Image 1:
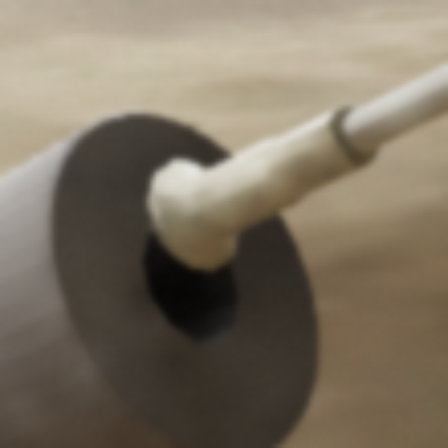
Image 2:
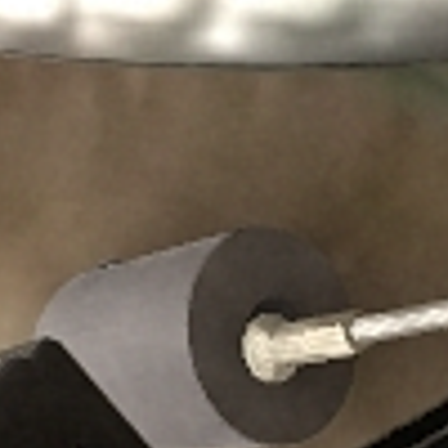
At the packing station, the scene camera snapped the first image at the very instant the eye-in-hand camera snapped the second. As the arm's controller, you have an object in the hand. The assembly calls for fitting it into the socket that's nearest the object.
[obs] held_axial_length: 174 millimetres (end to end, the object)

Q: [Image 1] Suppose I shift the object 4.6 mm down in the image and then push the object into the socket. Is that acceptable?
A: Yes. It's already straight, so go ahead.
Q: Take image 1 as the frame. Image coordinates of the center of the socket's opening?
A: (191,280)
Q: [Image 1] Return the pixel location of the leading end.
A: (177,223)
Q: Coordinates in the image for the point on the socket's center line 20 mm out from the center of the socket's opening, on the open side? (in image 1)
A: (384,189)
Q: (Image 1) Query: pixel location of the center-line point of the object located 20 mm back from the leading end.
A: (373,125)
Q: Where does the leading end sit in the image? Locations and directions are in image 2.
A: (262,349)
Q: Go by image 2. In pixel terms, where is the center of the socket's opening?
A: (276,335)
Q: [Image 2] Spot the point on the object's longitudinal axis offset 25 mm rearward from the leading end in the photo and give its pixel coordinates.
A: (398,323)
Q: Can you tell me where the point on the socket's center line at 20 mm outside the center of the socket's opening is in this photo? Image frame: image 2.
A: (381,316)
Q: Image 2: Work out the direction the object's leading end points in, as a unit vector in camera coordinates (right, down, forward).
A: [-0.65, 0.20, 0.73]
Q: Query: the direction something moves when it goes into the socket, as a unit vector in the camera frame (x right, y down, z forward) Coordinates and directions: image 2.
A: [-0.65, 0.19, 0.74]
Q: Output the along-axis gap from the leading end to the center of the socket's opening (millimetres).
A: 1.7 mm
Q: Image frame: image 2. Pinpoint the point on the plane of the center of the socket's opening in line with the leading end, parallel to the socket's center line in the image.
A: (254,351)
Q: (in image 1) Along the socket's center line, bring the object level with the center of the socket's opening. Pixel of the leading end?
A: (162,231)
